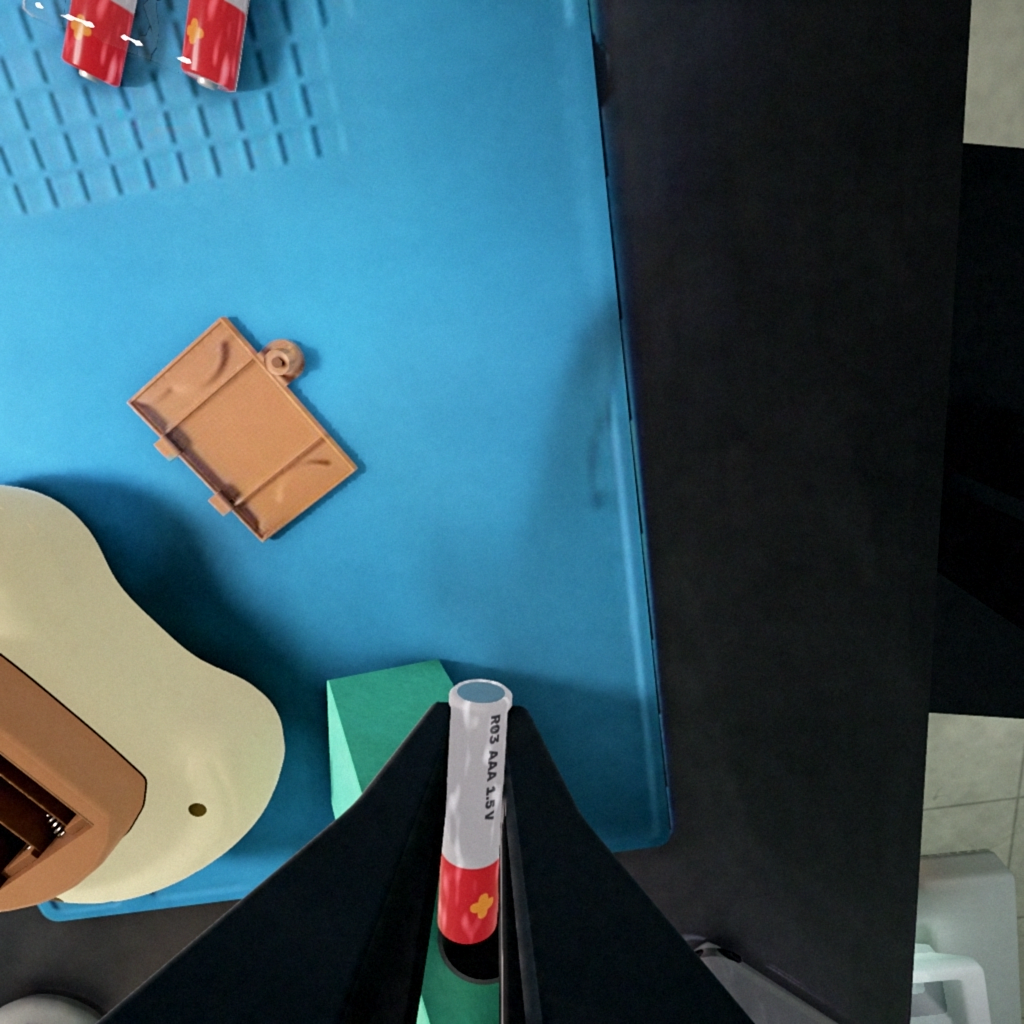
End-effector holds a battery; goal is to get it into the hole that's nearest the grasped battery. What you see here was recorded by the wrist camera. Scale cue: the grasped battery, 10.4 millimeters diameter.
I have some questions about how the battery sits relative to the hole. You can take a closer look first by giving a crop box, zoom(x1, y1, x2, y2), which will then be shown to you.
zoom(360, 724, 660, 1024)
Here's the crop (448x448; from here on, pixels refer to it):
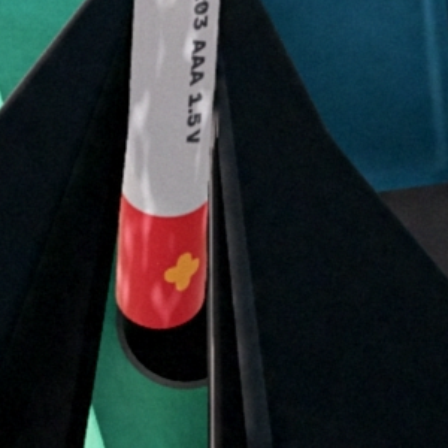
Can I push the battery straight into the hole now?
Not yet. Swing the battery's rear end 12° toward the camera, pivoting on its leading end. Shift the battery 3.1 mm right. Then slide it straight in.
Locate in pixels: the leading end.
(159, 303)
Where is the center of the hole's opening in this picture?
(185, 316)
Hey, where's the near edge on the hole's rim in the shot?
(181, 381)
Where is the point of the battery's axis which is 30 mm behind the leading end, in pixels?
(173, 67)
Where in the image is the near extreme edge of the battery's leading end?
(156, 340)
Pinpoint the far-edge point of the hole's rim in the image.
(188, 258)
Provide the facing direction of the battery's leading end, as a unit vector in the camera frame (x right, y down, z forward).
[-0.06, 0.99, 0.15]
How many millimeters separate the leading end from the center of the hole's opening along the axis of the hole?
2.1 mm
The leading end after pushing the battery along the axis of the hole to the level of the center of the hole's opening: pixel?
(158, 315)
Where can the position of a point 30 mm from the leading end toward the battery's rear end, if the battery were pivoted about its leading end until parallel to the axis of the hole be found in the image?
(172, 105)
